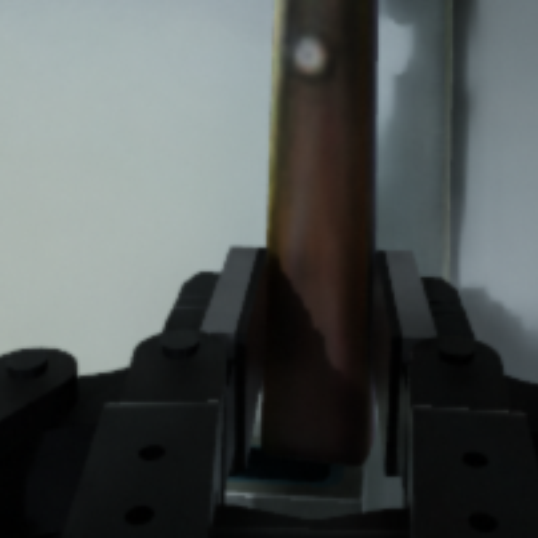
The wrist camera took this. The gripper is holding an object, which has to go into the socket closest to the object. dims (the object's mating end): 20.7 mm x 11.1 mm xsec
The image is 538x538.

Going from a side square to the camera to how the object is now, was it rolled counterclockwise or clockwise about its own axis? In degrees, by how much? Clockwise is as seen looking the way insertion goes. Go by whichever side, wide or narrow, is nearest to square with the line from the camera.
Clockwise, 13.1°
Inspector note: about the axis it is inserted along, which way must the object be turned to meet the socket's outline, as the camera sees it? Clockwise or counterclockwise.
counterclockwise
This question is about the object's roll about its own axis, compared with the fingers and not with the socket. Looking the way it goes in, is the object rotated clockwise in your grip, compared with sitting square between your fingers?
Yes
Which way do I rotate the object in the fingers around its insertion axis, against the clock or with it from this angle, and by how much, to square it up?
Against the clock, 12.8°
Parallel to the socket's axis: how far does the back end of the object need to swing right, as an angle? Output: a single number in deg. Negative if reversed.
-0.1
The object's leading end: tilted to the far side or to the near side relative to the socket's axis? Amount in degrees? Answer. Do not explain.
Far side, 0.9°
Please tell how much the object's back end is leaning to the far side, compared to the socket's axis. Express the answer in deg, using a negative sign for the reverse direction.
-0.9
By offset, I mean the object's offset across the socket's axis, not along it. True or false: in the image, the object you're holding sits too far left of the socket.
False
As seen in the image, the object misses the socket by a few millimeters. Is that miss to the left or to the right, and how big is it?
To the right, 8.0 mm
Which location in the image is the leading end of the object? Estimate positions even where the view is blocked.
(317, 452)
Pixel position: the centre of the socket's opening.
(274, 463)
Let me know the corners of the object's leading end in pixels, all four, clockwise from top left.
(274, 434), (374, 446), (364, 473), (258, 459)
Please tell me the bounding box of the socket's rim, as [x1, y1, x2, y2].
[211, 446, 333, 483]
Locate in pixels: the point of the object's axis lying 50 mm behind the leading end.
(323, 190)
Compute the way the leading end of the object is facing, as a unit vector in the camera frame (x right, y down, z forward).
[-0.02, 1.00, 0.09]
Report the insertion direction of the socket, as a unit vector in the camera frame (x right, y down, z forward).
[-0.02, 1.00, 0.07]
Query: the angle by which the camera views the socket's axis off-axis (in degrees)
63.2°
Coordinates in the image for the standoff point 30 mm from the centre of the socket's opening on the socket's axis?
(276, 307)
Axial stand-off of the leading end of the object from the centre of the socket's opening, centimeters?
0.21 cm
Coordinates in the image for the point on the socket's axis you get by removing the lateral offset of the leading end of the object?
(274, 453)
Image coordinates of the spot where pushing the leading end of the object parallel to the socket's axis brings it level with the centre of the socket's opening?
(317, 463)
